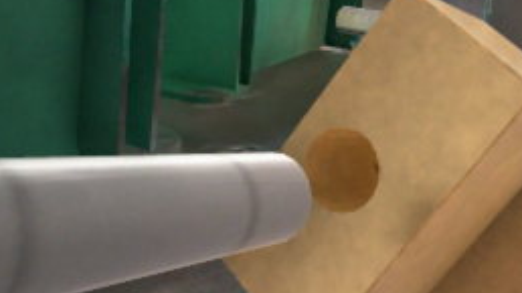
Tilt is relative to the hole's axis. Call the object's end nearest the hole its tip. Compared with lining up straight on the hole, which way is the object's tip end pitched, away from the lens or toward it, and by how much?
Away from the lens, 4.1°
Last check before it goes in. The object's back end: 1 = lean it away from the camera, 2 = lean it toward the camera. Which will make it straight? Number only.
1
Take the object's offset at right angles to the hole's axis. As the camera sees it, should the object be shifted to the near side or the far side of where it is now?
the near side
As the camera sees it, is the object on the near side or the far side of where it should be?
the far side
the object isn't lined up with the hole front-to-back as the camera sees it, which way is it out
back, away from the camera
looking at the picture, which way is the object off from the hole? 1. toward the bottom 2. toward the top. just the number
1
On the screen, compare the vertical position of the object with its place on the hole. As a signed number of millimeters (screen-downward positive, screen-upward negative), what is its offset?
+3 mm
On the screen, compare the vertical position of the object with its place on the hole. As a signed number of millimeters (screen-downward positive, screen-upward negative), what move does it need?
-3 mm
